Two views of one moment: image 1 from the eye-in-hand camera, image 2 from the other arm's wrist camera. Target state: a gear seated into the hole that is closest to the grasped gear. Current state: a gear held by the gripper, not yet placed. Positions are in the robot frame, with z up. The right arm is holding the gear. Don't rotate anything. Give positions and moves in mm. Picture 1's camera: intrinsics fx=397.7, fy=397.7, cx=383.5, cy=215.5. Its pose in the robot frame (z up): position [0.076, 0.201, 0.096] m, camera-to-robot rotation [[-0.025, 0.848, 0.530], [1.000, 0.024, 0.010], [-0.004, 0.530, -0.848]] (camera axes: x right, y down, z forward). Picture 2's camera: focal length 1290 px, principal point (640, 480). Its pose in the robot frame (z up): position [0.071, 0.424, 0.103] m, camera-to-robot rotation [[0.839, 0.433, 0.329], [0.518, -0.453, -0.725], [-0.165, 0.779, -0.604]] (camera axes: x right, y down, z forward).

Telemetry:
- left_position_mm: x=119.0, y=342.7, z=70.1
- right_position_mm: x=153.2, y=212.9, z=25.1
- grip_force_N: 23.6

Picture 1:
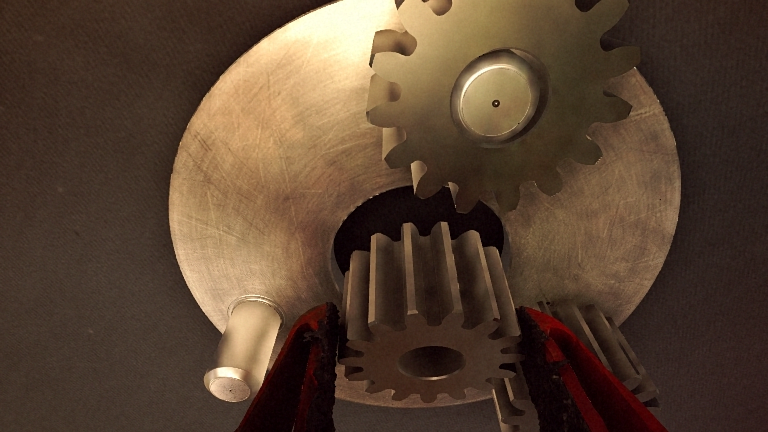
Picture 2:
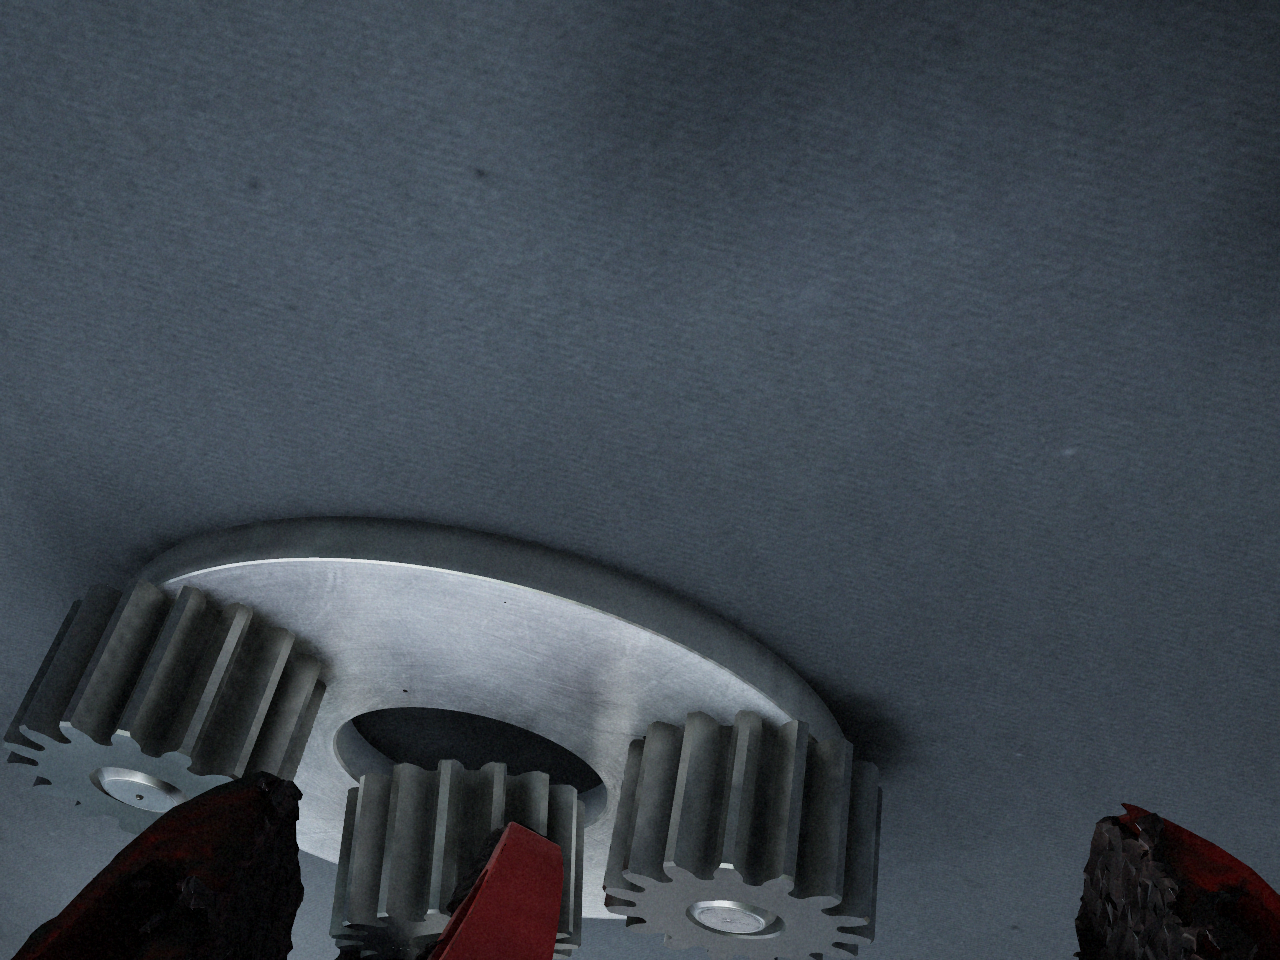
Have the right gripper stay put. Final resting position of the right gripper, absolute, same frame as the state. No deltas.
x=153.2, y=212.9, z=25.1

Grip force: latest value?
23.6 N

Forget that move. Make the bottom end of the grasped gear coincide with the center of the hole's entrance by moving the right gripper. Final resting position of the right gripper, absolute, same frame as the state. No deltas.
x=152.9, y=212.4, z=20.5
